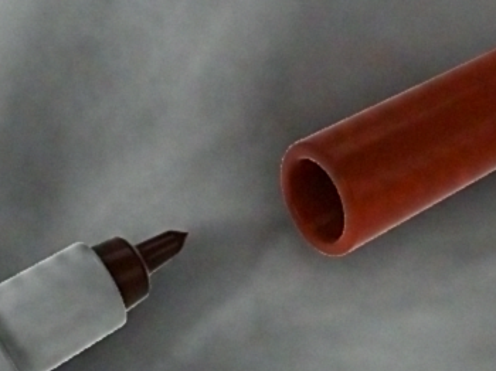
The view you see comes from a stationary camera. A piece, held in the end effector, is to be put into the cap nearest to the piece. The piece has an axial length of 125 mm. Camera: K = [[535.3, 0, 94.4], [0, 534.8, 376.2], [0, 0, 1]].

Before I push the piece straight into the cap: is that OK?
Not yet. Tilt the piece's back end 3 degrees up in the image and 6 degrees farther from the camera, pivoting on its leading end. Shift the piece 3.9 mm down in the image and 7.8 mm farther from the camera. Then slide it straight in.
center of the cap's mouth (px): (313, 202)
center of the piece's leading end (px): (188, 233)
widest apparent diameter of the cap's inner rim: 89 px
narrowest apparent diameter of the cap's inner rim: 46 px
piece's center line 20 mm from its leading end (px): (45, 316)
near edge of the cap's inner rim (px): (336, 192)
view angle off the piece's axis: 68 degrees
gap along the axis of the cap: 19.4 mm
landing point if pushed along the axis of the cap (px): (331, 159)
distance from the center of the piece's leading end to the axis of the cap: 8.7 mm
